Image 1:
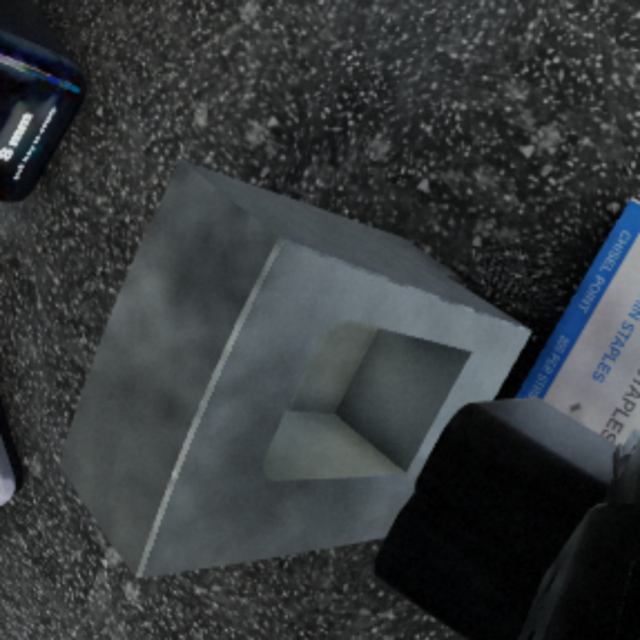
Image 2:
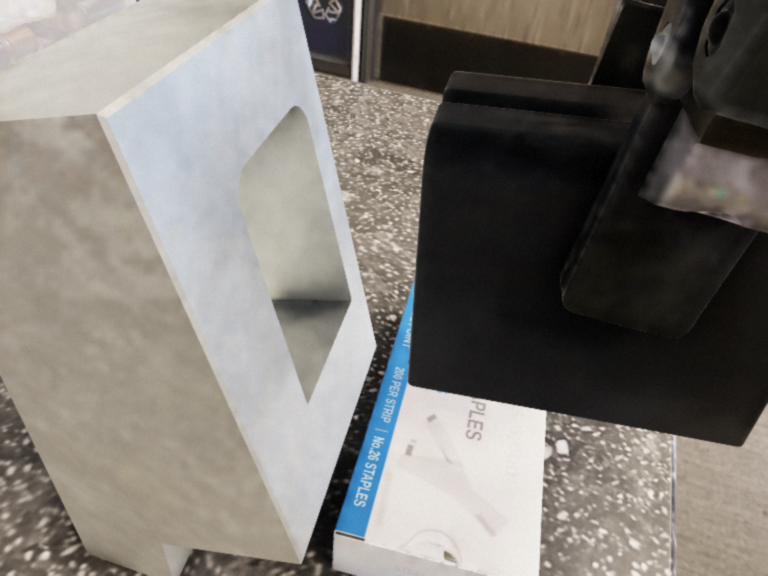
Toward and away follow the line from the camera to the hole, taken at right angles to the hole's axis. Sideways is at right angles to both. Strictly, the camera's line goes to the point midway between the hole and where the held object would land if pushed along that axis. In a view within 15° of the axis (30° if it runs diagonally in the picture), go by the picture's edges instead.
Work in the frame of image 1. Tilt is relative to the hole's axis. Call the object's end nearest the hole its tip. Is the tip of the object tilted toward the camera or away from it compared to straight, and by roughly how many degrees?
Toward the camera, 10°
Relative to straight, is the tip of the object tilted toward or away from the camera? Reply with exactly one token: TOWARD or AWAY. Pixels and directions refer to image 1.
TOWARD
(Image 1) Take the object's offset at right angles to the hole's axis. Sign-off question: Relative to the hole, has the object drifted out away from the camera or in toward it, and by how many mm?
In toward the camera, 5.7 mm
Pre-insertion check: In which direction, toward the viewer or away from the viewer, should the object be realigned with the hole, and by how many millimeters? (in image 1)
Away from the viewer, 5.7 mm
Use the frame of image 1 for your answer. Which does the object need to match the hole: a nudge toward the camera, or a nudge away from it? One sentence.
It needs a nudge away from the camera.
